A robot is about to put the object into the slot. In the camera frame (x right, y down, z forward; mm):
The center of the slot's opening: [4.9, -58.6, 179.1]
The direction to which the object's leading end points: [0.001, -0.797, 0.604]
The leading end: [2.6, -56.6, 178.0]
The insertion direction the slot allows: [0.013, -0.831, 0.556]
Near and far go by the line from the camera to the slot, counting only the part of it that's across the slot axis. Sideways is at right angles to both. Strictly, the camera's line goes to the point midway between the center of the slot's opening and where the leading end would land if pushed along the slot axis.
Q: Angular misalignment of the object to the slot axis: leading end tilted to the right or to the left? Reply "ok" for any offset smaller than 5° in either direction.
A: ok
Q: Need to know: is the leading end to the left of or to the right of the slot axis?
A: Left
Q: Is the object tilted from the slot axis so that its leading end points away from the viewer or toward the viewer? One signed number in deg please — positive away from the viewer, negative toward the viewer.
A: 3
